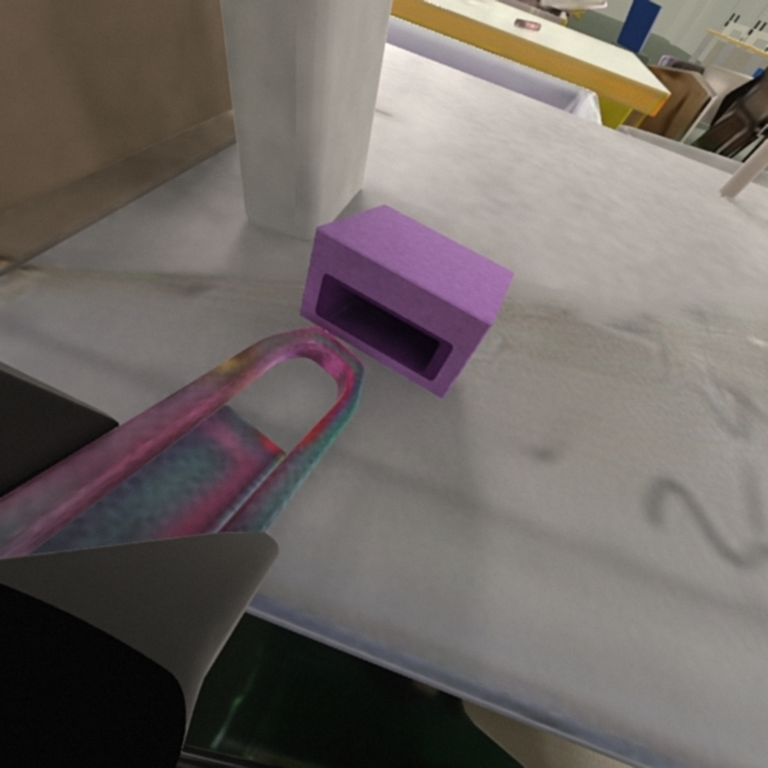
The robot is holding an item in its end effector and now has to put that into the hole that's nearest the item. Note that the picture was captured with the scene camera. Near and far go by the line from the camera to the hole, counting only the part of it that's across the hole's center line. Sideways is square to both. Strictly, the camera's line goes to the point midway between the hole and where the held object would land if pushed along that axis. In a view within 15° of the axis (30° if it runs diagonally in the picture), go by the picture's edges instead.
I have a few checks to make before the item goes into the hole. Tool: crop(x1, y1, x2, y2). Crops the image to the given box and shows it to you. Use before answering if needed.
crop(130, 200, 540, 610)
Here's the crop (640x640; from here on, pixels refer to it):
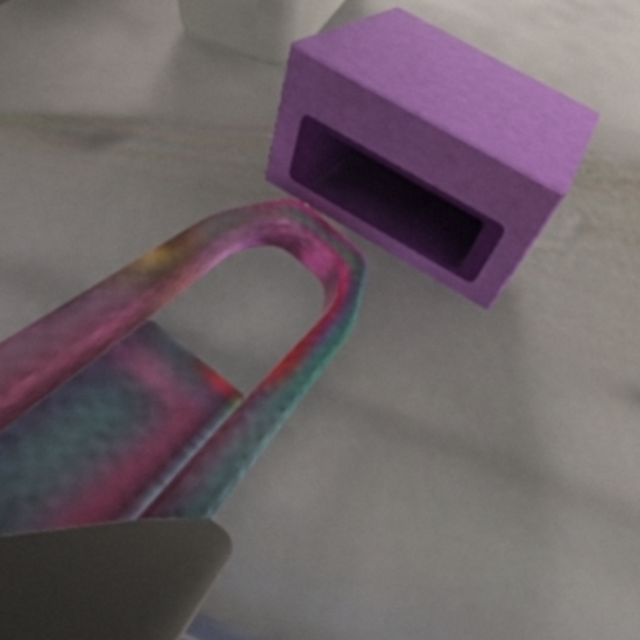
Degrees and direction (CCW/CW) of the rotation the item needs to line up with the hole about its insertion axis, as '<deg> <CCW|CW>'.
13 CCW
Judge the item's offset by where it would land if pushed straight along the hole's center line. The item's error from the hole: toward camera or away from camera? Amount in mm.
Away from camera, 14 mm.
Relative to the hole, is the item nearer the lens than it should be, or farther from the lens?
Farther
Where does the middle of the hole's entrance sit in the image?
(389, 200)
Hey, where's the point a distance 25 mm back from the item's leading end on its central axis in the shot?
(228, 326)
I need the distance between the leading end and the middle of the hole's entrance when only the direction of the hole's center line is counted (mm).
1
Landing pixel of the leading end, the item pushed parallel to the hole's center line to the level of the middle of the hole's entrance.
(328, 235)
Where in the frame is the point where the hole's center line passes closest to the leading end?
(386, 203)
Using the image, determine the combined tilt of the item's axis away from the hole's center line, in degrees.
0
